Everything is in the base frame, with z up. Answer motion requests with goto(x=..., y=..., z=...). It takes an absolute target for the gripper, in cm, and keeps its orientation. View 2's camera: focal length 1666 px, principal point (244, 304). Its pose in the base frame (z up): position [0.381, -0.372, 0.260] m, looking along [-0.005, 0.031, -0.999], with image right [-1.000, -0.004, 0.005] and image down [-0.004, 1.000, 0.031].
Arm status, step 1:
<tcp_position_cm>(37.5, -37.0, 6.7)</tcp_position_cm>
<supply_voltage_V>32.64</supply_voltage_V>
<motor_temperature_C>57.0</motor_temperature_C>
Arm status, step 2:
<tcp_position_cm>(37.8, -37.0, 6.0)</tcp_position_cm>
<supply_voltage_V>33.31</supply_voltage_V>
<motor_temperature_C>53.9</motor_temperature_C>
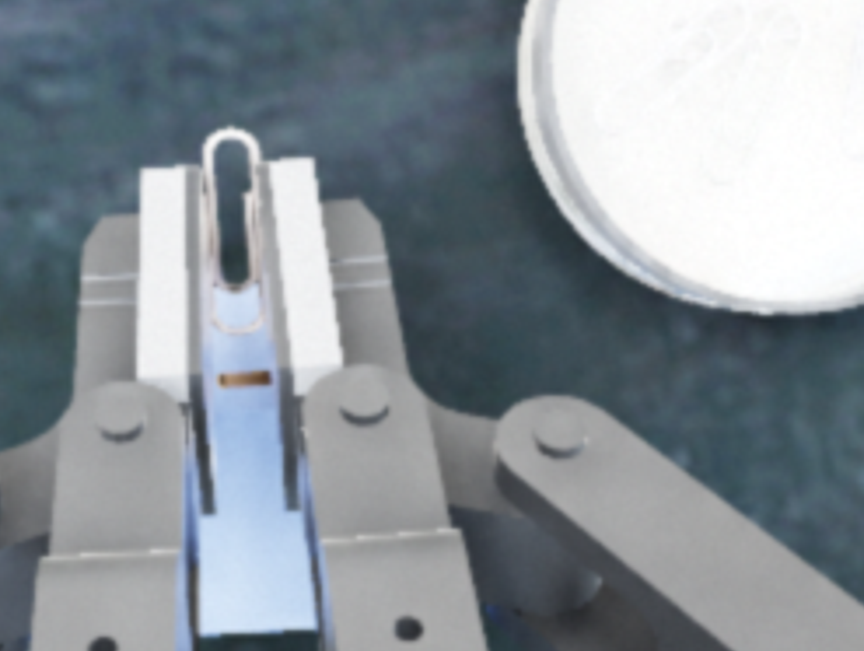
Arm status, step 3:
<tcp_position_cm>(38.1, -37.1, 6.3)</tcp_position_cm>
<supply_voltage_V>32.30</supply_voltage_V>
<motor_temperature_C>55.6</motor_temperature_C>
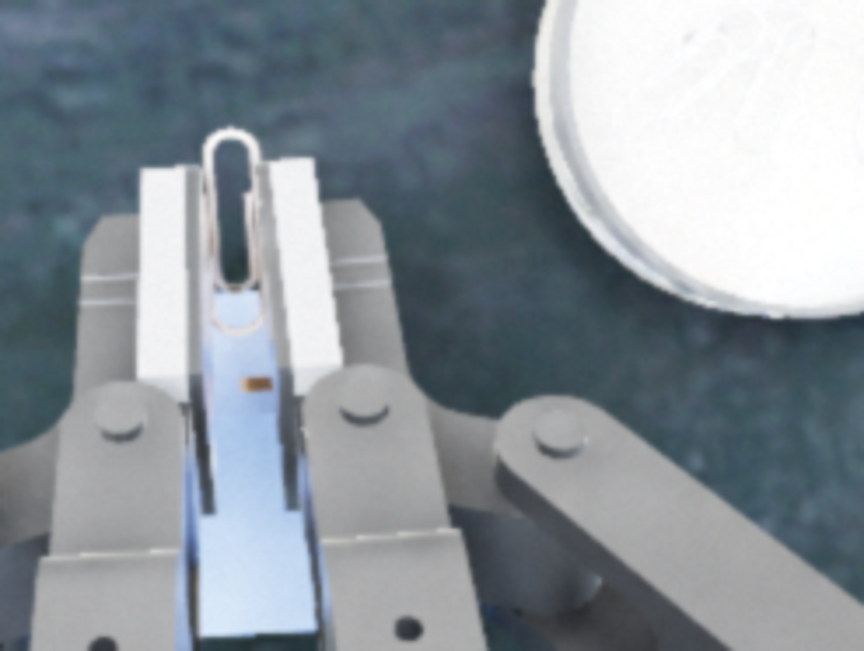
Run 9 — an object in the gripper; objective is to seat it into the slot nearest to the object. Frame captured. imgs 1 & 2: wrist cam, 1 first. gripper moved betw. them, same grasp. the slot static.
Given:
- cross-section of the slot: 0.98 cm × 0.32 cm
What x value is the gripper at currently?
38.1 cm

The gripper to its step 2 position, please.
goto(x=37.8, y=-37.0, z=6.0)

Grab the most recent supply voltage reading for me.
32.30 V
